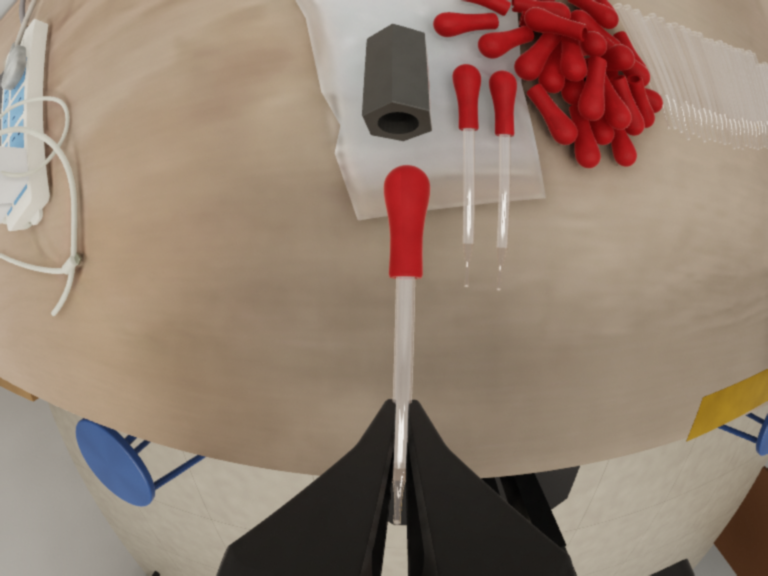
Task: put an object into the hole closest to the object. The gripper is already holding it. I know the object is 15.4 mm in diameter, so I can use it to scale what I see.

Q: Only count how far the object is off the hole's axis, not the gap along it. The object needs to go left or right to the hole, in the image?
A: Left
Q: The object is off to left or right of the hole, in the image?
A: Right
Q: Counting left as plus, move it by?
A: 3.2 mm
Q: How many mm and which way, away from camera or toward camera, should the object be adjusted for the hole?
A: 9.5 mm away from the camera.
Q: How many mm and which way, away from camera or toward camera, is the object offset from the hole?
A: 9.5 mm toward the camera.
